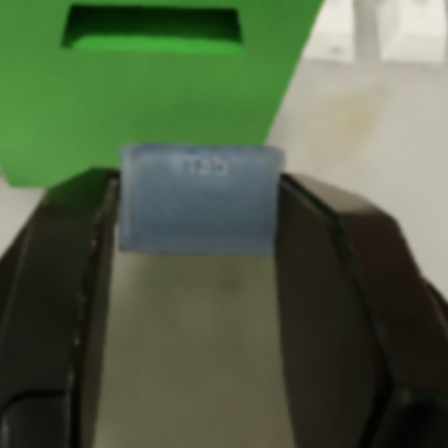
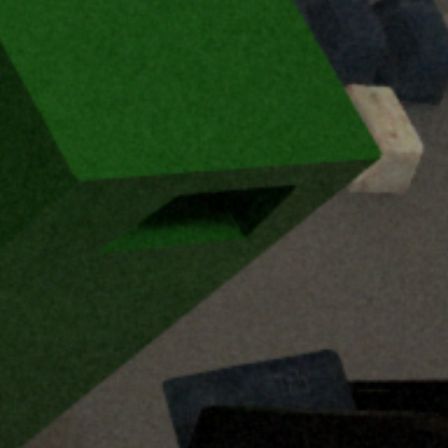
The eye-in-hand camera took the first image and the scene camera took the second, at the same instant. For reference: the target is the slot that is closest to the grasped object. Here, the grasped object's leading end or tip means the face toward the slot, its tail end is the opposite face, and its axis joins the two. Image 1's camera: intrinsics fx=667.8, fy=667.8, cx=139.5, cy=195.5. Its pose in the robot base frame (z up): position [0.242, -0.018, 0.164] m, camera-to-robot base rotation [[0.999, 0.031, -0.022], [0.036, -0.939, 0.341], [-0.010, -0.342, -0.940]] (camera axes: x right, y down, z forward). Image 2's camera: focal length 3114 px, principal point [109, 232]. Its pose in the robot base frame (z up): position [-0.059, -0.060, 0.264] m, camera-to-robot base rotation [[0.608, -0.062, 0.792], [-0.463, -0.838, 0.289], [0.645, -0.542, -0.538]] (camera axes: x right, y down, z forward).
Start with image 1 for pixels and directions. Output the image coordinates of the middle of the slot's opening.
[153, 29]
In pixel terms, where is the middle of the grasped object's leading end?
[204, 143]
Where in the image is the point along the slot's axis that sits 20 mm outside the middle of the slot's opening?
[149, 146]
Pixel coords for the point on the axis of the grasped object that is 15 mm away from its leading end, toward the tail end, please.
[202, 235]
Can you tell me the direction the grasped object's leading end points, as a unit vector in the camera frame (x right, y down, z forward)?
[0.02, -1.00, 0.04]
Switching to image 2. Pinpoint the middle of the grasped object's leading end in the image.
[257, 359]
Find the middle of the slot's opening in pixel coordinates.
[206, 218]
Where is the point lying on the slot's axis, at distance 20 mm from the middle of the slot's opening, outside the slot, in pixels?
[287, 362]
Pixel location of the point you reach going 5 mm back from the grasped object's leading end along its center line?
[267, 400]
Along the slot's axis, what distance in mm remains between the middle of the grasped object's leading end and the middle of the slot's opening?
15.0 mm
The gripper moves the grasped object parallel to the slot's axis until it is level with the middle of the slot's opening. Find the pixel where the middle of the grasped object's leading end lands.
[198, 255]
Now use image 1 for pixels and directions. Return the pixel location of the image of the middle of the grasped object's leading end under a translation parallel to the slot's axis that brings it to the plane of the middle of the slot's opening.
[204, 62]
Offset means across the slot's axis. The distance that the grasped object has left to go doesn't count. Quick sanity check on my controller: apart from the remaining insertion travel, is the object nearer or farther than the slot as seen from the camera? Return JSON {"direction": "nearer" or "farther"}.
{"direction": "farther"}
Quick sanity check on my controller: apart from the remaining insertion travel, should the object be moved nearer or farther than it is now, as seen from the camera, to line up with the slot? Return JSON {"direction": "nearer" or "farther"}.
{"direction": "nearer"}
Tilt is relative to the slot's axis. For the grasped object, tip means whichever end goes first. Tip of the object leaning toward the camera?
Yes
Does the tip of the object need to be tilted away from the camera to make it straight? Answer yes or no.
yes
